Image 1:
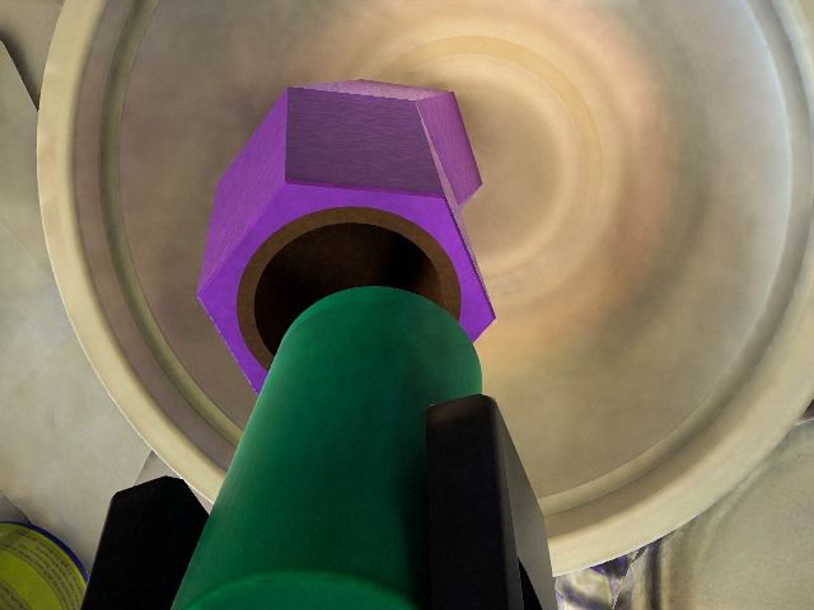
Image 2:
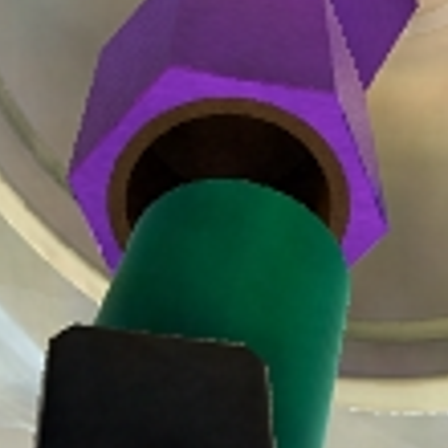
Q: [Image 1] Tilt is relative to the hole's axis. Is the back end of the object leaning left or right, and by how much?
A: Left, 8.5°

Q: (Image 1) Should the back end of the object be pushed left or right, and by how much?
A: Right, 8.5°

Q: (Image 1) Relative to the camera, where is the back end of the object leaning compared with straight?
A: Toward the camera

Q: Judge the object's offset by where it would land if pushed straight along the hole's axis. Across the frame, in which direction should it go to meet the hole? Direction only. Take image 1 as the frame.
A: left

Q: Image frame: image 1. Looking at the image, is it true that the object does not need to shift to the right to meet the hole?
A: Yes

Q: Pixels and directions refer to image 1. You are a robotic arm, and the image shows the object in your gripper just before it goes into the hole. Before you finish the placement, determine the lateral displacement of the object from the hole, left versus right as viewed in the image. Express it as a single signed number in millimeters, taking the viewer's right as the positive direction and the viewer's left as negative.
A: +3.1 mm
